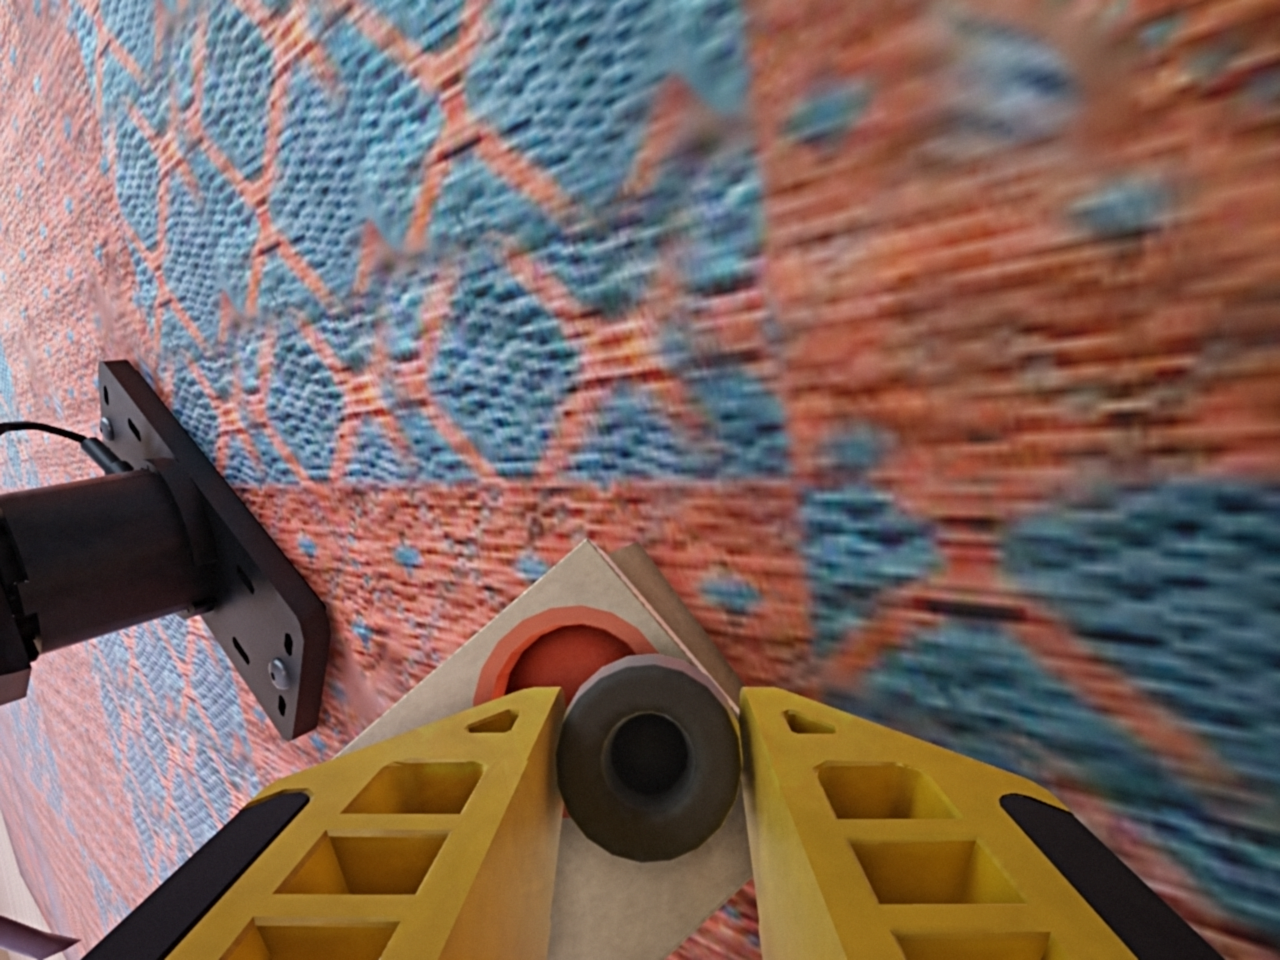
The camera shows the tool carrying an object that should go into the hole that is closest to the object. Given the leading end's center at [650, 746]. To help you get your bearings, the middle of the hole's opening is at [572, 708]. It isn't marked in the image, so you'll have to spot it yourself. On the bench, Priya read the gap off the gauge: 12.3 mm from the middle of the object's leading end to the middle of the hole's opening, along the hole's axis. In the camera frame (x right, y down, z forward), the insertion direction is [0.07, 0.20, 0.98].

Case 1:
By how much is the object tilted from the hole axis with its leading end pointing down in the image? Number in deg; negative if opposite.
1
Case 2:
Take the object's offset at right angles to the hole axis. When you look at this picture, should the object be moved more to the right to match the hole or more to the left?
left
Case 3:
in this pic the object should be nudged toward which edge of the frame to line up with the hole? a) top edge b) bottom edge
a
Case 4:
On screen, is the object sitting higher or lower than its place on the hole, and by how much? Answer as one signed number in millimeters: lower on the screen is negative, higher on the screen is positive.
-3.8 mm
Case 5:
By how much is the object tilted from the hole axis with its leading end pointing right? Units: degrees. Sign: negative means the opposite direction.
-2
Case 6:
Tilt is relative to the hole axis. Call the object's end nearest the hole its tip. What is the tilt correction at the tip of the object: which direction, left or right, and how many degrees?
Right, 2°
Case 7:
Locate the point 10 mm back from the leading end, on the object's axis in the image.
[648, 757]
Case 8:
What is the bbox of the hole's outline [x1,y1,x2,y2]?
[490, 624, 655, 797]
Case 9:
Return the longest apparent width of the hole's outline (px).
174 px
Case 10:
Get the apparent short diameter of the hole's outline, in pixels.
164 px
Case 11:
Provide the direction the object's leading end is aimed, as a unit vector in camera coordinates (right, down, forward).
[0.03, 0.22, 0.97]
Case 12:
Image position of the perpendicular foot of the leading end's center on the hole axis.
[558, 718]
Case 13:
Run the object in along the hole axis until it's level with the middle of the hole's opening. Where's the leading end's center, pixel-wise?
[654, 734]
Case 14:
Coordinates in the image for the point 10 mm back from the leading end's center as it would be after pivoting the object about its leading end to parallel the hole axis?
[645, 759]
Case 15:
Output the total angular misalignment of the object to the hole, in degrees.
3 deg
